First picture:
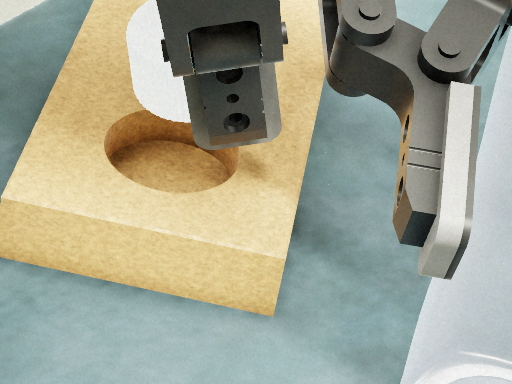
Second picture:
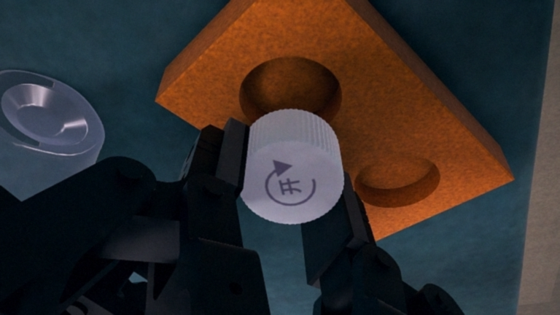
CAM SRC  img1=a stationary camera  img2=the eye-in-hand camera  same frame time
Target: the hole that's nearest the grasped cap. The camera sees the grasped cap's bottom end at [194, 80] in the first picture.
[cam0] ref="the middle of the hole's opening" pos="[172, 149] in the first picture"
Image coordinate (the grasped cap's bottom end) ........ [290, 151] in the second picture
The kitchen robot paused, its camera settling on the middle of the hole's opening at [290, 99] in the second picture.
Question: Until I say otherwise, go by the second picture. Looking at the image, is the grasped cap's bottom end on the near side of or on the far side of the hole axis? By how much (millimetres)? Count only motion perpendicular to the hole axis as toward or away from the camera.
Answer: 4.0 mm to the far side
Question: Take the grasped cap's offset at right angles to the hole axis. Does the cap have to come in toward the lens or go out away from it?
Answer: in
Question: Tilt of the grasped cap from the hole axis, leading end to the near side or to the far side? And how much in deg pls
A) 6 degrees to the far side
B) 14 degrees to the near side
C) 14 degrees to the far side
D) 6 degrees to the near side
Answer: C
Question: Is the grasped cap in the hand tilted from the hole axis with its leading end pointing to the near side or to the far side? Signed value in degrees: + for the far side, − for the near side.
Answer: +14
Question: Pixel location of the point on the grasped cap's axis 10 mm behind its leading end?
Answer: [290, 169]
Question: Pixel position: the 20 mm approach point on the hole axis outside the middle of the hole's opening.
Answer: [290, 140]
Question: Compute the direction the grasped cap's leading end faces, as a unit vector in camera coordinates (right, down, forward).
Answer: [0.02, -0.55, 0.83]
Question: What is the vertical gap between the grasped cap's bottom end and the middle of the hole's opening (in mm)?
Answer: 21.2
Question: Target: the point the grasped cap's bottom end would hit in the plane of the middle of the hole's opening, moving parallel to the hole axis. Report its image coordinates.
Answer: [290, 108]
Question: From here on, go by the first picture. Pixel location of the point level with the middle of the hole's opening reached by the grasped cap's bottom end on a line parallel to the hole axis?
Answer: [184, 145]
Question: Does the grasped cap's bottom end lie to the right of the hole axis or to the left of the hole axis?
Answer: Right
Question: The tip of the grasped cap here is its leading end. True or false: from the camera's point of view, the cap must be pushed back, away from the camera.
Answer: False
